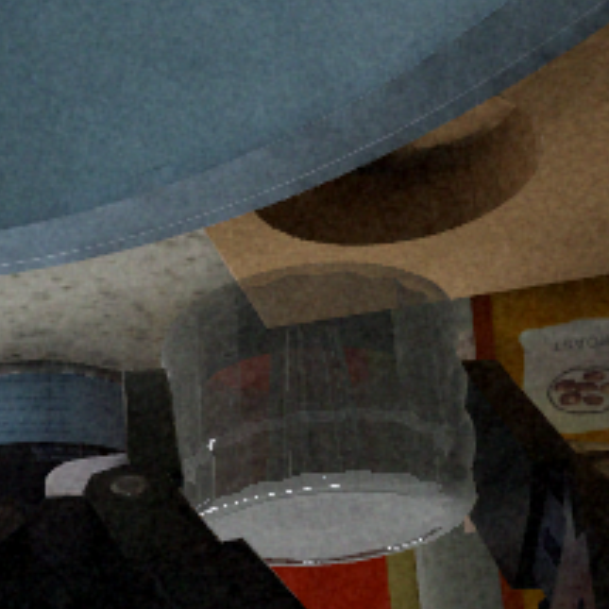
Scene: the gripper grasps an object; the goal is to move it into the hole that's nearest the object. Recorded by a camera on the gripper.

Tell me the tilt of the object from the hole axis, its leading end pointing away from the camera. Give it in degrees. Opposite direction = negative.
4.4
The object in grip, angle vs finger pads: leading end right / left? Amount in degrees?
Right, 0.3°
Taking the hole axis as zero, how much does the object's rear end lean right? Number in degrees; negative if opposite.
1.9
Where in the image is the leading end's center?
(306, 337)
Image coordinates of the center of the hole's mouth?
(389, 176)
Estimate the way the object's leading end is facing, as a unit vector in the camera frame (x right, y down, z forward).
[-0.03, -0.92, 0.39]
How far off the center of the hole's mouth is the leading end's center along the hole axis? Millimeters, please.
29.4 mm
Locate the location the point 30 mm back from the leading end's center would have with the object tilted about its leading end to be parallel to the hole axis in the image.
(317, 506)
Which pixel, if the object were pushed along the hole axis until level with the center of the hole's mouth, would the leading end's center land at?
(295, 188)
